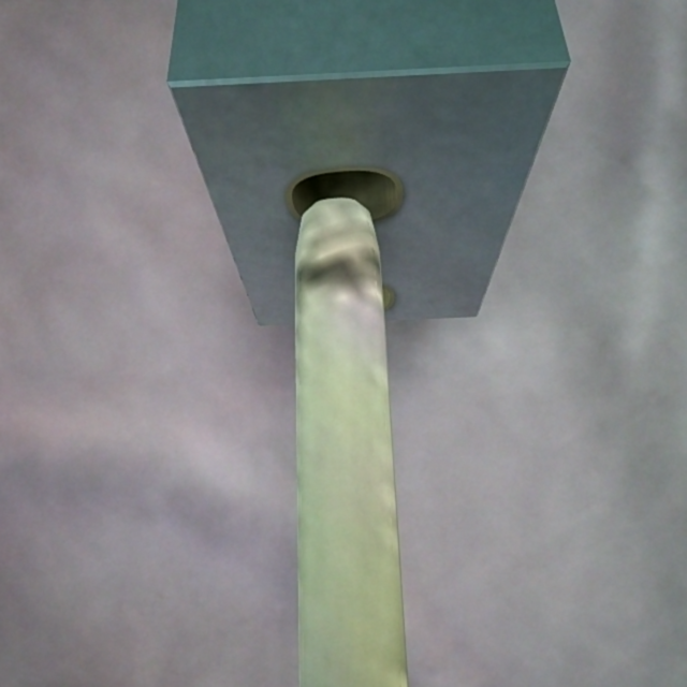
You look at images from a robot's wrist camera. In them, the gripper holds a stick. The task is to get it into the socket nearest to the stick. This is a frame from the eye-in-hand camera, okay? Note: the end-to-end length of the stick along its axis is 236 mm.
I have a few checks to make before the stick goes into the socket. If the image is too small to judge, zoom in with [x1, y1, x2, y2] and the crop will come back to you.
[120, 80, 500, 460]
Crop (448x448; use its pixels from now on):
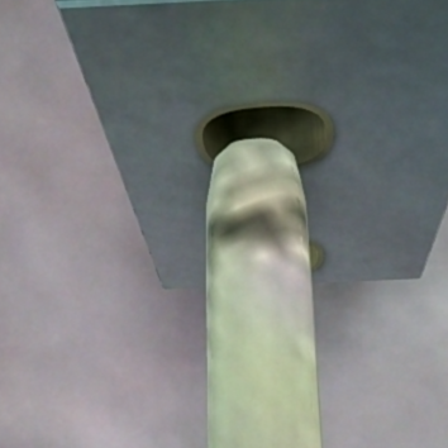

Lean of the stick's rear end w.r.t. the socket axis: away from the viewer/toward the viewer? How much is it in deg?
away, 5 deg

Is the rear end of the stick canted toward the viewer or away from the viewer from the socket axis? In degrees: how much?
away, 5 deg

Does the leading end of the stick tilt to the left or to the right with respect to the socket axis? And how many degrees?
left, 1 deg

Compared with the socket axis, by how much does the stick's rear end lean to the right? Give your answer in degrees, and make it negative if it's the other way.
1

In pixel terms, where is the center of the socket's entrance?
(264, 139)

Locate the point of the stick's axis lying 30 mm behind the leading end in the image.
(261, 337)

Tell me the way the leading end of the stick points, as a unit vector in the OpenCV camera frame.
[-0.04, -0.94, 0.33]

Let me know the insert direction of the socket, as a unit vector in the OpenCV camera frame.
[-0.03, -0.91, 0.42]

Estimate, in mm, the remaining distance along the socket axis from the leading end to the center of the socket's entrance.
2.2 mm

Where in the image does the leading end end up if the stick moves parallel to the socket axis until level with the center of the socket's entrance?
(254, 138)

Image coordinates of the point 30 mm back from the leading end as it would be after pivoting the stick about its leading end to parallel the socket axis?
(259, 330)

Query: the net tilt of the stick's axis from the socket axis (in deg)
5 deg
